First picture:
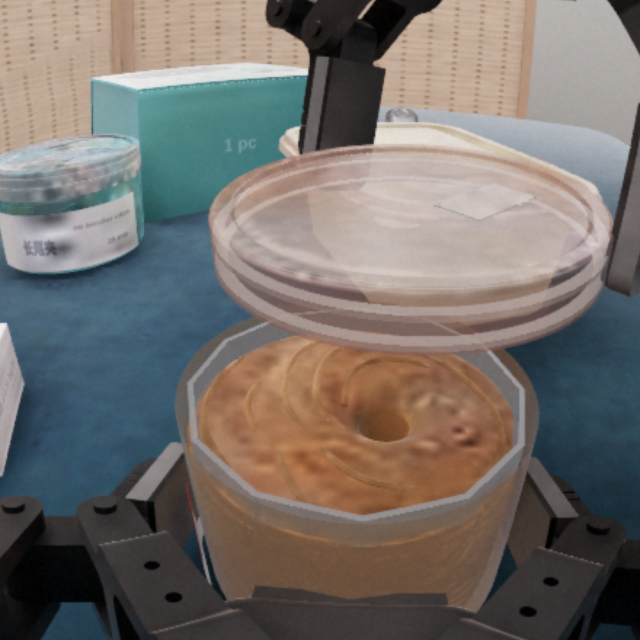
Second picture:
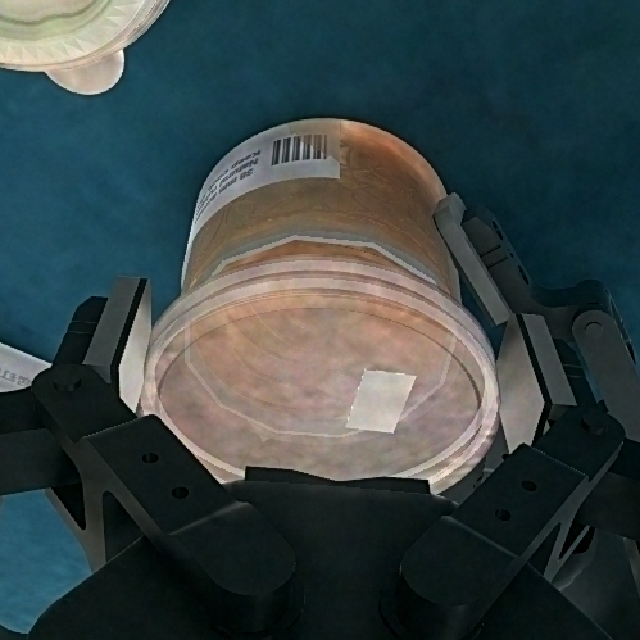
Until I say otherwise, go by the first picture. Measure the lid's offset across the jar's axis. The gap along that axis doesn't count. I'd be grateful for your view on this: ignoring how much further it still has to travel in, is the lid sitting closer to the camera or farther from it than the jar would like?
farther
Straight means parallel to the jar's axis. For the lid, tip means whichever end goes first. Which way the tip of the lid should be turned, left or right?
It should be turned to the left.
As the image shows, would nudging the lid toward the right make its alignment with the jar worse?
Yes
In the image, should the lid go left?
Yes
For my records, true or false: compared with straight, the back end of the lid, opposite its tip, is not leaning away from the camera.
True
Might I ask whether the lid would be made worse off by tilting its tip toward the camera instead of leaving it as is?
No
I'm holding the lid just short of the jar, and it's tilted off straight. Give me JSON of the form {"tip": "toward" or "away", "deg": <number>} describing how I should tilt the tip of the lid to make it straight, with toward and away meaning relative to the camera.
{"tip": "toward", "deg": 3}
